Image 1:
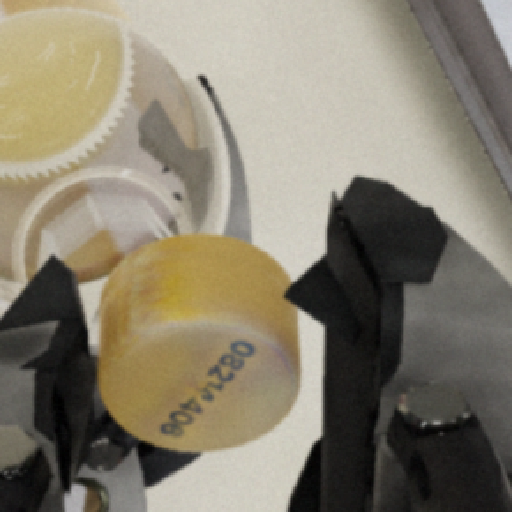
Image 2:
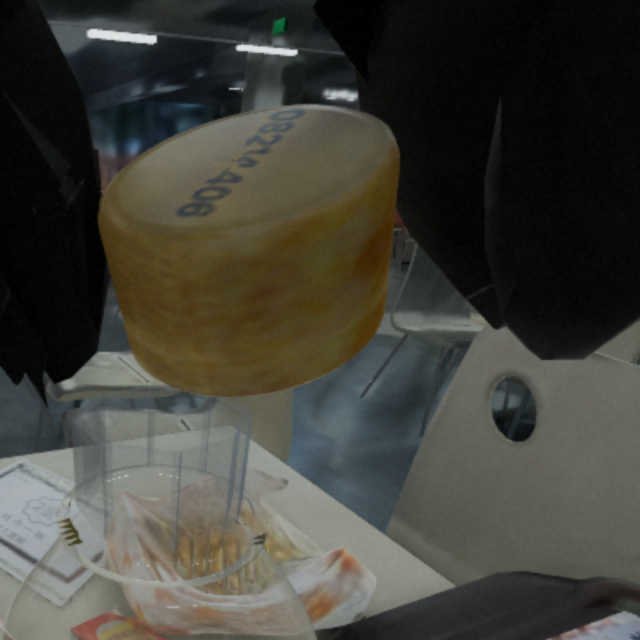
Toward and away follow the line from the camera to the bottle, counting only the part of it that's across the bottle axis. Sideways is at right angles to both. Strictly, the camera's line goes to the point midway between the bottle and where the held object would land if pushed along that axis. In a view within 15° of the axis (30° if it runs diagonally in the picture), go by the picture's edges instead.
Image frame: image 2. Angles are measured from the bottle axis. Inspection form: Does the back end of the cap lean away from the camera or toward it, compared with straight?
The back end leans 22° toward the camera.
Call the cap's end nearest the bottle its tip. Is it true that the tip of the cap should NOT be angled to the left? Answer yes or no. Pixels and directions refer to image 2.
no
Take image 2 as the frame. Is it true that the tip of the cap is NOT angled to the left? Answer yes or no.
yes
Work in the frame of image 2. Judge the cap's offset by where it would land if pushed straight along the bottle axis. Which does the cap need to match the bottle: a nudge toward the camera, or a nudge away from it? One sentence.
It needs a nudge toward the camera.
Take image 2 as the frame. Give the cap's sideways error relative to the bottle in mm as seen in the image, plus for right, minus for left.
+9.6 mm
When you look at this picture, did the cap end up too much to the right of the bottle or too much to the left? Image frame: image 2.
right
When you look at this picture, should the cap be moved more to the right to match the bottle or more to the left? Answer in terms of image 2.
left
